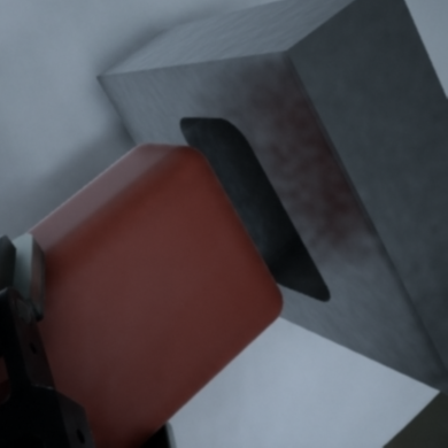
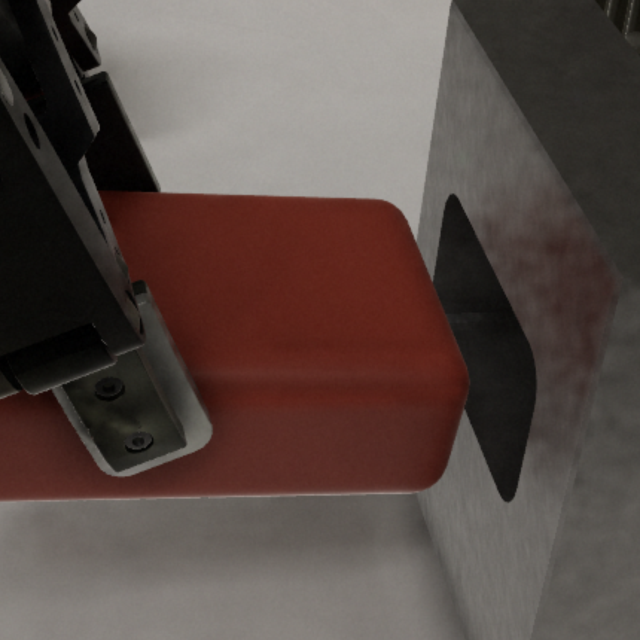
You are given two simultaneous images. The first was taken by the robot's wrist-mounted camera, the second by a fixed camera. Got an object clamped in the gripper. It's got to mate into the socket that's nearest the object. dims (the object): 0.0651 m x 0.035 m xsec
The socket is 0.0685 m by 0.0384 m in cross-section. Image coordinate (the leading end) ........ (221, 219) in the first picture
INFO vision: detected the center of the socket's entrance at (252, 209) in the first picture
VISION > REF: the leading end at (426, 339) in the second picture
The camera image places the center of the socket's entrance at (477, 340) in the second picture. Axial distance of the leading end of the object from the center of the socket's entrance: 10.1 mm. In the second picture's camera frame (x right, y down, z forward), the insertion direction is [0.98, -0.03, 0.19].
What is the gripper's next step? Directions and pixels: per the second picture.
Swing the object's rear end 3° toward the bottom of the picture and 3° further from the camera, pivoting on its leading end. Roll it 3° anticlockwise, as seen from its rear end. Shift the object 3.6 mm nearer to the camera. Then slide it straight in.
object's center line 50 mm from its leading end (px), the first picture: (100, 322)
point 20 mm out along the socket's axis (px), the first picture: (204, 247)
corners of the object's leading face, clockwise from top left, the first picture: (153, 141), (204, 144), (290, 299), (235, 279)
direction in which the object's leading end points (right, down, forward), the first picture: [0.76, -0.61, 0.25]
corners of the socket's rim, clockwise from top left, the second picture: (448, 178), (542, 370), (510, 521), (427, 317)
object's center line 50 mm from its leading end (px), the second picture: (194, 338)
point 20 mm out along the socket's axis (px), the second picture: (385, 344)
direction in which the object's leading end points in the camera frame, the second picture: [0.97, 0.02, 0.24]
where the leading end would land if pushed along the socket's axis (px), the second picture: (472, 337)
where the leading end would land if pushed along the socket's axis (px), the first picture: (245, 200)
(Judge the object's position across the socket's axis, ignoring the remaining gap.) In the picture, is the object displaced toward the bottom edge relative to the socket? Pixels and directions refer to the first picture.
No
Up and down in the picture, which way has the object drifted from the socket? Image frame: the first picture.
Up
